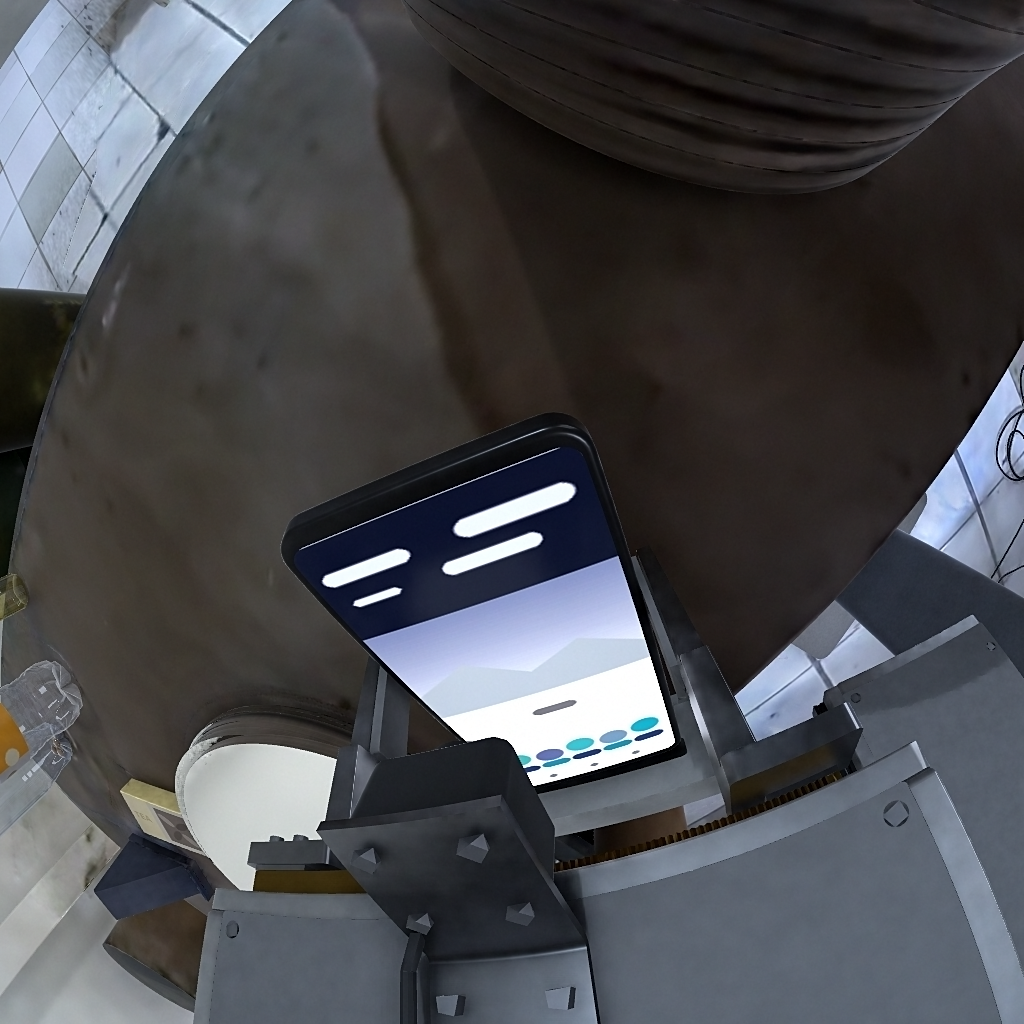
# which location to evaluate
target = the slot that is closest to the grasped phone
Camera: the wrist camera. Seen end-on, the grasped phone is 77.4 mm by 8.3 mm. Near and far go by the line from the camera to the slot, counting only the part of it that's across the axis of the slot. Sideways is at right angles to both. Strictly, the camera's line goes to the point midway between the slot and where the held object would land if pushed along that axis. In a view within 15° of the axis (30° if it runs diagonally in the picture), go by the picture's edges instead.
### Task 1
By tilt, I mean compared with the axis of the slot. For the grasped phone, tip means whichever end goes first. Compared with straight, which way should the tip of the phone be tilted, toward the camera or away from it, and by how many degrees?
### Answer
Toward the camera, 3°
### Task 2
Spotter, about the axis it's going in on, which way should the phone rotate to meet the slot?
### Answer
Clockwise
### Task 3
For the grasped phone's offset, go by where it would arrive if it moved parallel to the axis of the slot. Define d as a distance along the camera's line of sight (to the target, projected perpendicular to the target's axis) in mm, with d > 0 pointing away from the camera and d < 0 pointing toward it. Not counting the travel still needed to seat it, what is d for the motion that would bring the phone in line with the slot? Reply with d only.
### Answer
-2
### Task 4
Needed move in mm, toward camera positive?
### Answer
2 mm
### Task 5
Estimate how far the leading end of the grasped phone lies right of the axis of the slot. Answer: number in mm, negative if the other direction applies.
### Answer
0
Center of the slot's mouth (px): (601, 769)
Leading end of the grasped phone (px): (598, 765)
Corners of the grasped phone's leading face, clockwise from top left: (525, 776), (669, 734), (674, 749), (527, 791)
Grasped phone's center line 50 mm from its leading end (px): (568, 721)
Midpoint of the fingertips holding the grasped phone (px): (512, 614)
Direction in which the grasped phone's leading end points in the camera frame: [0.36, 0.72, 0.60]
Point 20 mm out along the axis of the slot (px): (590, 752)
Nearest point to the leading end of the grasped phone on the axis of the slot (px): (600, 767)
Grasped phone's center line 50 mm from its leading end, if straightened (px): (567, 714)
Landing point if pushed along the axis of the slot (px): (599, 767)
